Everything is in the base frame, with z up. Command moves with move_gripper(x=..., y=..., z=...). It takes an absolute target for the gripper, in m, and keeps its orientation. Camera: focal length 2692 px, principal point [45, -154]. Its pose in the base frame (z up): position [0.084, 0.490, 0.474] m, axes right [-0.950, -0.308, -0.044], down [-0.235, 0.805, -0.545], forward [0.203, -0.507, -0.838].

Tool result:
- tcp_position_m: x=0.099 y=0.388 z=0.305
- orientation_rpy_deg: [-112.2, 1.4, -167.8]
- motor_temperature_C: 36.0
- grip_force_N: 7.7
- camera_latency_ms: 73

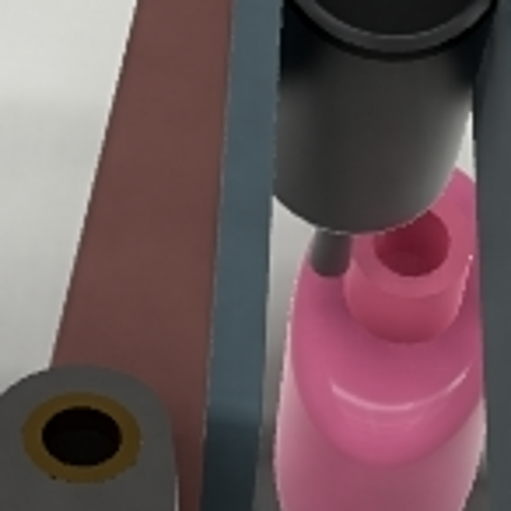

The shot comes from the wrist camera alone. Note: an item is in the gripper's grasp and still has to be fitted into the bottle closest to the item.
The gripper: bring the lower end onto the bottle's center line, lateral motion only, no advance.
move_gripper(x=0.092, y=0.384, z=0.305)
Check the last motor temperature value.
36.0 C
